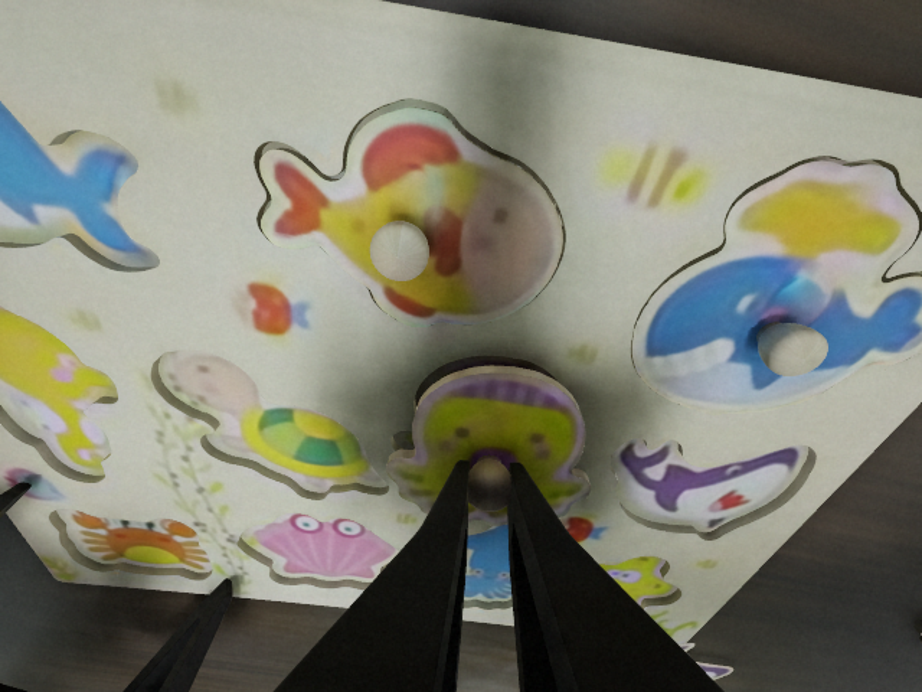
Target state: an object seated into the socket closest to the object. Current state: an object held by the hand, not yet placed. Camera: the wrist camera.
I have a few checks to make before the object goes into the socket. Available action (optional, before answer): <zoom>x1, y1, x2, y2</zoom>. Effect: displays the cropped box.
<zoom>330, 290, 690, 650</zoom>
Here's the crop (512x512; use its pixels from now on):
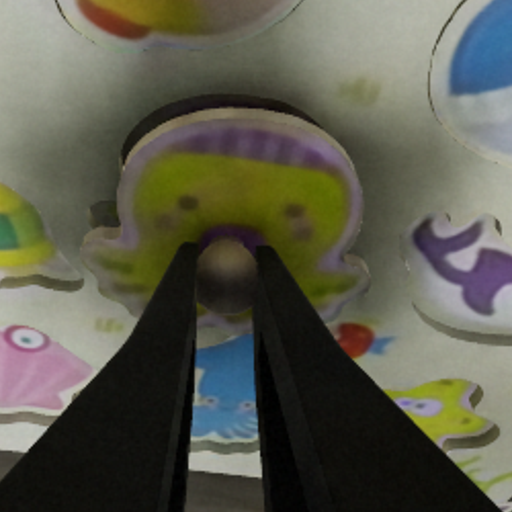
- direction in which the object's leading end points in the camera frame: [0.04, -0.47, 0.88]
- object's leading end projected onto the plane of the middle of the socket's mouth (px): [227, 192]
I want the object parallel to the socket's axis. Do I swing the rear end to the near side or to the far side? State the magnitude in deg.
far side, 3.3°
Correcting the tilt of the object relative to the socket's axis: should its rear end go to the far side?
yes
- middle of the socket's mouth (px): [223, 208]
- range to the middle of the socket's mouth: 13.0 cm
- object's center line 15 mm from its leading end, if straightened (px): [233, 298]
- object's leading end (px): [230, 235]
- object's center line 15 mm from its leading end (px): [231, 295]
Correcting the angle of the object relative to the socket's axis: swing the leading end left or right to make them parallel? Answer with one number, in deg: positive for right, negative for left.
-1.0
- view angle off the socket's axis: 44.5°
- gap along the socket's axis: 12.5 mm
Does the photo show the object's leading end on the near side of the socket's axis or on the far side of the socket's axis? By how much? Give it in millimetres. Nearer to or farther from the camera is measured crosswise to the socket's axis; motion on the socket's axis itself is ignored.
near side, 4.9 mm
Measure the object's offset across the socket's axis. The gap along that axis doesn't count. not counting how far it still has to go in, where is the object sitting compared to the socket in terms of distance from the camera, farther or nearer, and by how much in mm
nearer, 4.9 mm
